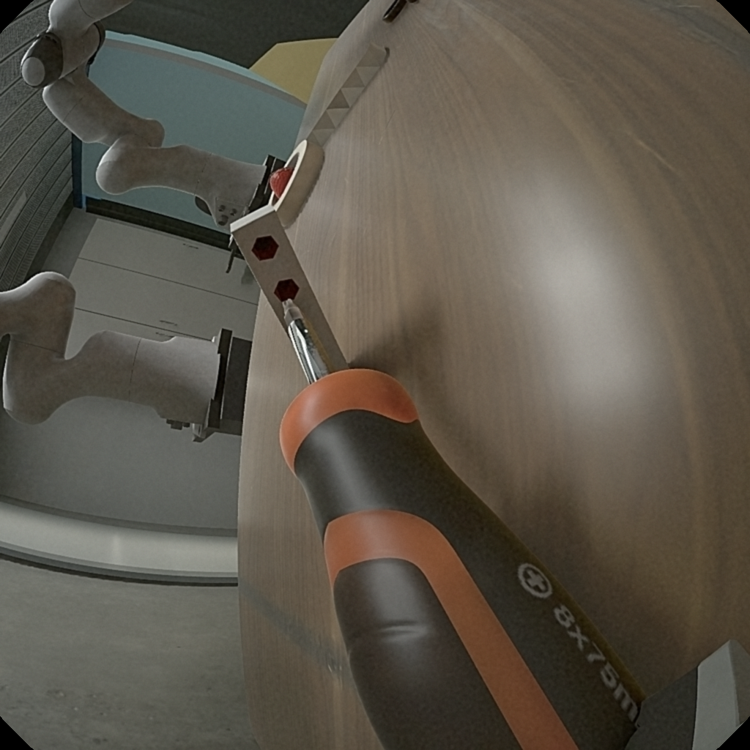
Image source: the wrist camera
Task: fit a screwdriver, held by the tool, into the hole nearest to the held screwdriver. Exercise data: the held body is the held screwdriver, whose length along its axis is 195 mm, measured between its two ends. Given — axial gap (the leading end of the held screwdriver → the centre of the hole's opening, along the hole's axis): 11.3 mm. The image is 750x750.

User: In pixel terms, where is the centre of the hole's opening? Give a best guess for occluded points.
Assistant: (286, 290)
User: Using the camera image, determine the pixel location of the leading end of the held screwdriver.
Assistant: (287, 301)
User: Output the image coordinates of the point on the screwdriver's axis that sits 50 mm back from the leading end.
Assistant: (318, 368)
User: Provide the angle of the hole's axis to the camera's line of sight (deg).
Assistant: 23°
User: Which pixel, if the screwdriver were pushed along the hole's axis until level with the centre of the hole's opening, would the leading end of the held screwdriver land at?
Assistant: (283, 292)
